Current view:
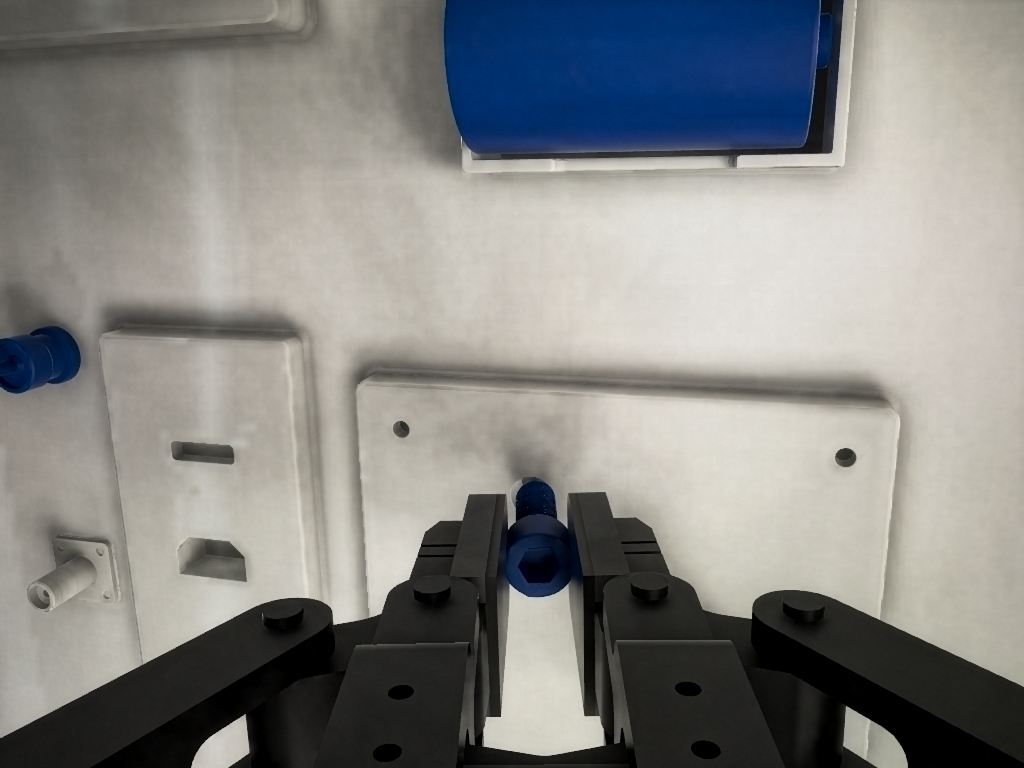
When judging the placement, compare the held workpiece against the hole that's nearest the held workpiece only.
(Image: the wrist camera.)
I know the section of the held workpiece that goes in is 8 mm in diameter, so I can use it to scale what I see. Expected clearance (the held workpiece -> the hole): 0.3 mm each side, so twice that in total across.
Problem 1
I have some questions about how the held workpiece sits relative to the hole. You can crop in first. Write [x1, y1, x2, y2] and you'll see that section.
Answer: [450, 420, 610, 580]
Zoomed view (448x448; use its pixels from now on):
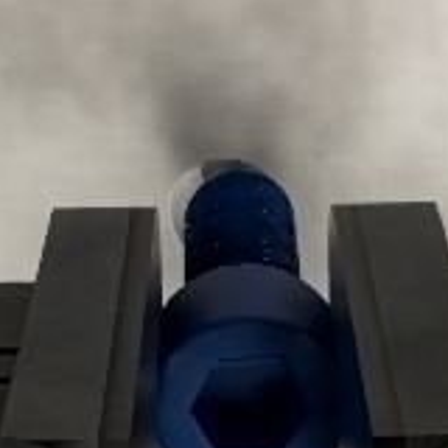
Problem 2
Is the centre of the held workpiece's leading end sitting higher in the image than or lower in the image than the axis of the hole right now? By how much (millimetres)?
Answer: 1.8 mm higher
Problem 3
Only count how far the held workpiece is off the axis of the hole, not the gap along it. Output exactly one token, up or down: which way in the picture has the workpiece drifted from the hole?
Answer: up
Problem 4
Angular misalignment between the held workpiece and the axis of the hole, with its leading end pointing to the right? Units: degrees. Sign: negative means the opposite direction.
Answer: -15
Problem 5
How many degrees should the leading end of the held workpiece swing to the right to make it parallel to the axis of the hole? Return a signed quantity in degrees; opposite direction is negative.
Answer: 15
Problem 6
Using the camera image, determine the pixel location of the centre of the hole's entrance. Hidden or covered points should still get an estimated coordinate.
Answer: (228, 215)
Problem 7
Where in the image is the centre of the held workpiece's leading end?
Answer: (239, 220)
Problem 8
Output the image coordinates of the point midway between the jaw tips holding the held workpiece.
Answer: (249, 390)
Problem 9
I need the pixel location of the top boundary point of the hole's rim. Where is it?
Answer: (228, 160)
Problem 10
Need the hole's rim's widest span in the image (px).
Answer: 118
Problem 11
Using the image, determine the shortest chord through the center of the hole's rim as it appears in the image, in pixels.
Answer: 105
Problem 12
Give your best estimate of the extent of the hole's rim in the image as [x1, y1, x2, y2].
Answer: [171, 161, 285, 269]
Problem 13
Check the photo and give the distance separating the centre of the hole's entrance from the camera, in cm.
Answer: 18.2 cm
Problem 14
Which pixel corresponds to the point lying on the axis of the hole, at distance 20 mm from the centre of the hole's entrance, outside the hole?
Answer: (159, 322)
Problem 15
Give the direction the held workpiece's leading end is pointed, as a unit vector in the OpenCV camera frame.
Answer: [0.00, -0.29, 0.96]
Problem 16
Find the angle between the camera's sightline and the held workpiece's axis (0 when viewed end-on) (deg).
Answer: 24
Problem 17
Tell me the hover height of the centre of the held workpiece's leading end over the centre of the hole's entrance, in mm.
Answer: 4.9
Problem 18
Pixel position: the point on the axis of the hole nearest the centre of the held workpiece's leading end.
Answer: (212, 239)
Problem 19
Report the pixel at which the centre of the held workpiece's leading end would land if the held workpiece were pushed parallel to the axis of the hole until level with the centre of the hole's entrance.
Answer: (254, 196)
